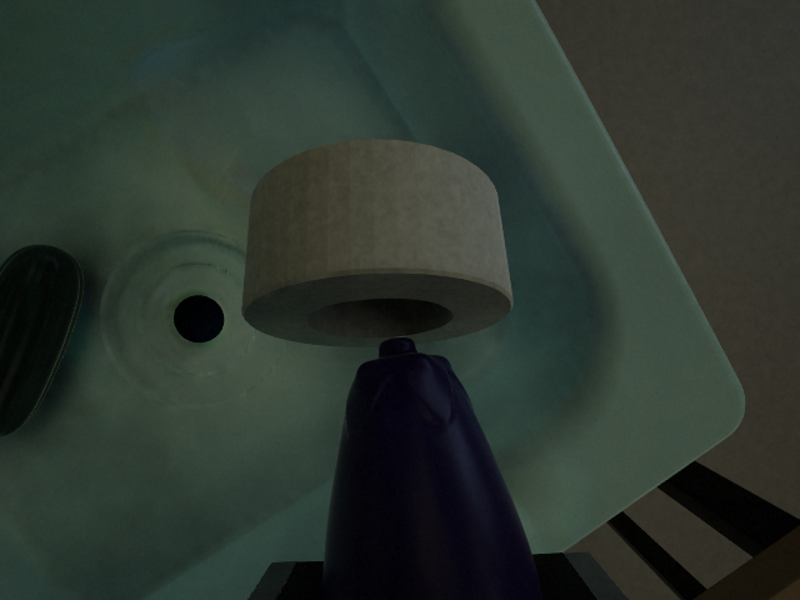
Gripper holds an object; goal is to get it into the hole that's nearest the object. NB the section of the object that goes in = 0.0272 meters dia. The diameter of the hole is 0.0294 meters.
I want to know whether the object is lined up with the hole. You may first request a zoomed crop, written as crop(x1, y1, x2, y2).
crop(180, 190, 590, 600)
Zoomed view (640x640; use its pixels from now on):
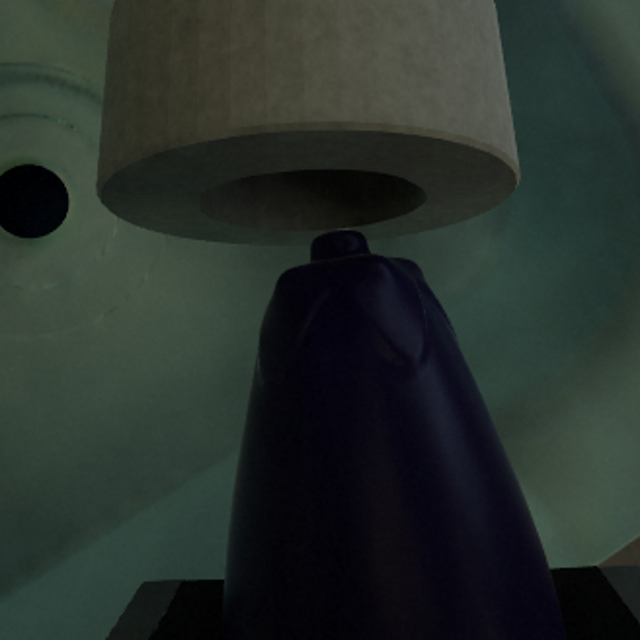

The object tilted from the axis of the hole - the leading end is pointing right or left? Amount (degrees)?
5° left

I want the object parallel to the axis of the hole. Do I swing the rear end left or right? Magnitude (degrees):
5° left

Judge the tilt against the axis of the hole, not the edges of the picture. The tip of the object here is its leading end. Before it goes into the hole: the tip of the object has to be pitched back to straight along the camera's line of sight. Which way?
Away from the lens

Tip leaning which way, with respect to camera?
Toward the camera.
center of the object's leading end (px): [336, 232]
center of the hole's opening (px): [313, 205]
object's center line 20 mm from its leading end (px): [360, 397]
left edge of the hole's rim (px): [198, 210]
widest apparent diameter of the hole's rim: 228 px
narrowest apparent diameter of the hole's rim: 61 px
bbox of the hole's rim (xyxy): [198, 169, 426, 230]
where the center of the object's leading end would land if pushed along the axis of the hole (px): [335, 203]
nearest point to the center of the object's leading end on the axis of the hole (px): [314, 234]
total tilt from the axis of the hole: 6°
